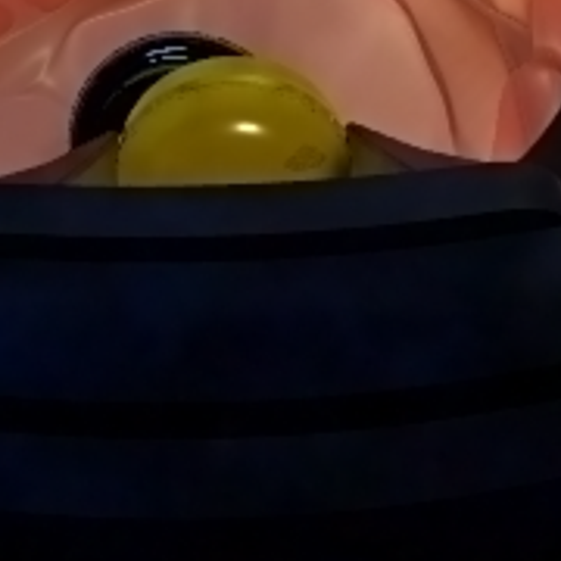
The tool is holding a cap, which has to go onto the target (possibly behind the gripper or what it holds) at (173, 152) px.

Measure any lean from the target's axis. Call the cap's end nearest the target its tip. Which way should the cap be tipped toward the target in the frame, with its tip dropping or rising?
dropping
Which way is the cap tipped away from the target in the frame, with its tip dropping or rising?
rising
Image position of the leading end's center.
(233, 158)
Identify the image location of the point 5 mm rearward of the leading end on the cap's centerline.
(234, 171)
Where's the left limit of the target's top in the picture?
(90, 149)
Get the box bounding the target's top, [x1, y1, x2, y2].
[90, 72, 257, 231]
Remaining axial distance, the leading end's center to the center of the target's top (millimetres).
Unclear from nearly end-on: probably 11 to 30 mm. A side view would help.
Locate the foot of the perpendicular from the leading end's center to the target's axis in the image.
(168, 158)
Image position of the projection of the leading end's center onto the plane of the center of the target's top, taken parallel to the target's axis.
(234, 152)
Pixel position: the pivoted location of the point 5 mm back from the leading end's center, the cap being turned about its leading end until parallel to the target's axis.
(233, 161)
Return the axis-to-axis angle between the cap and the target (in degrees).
20°
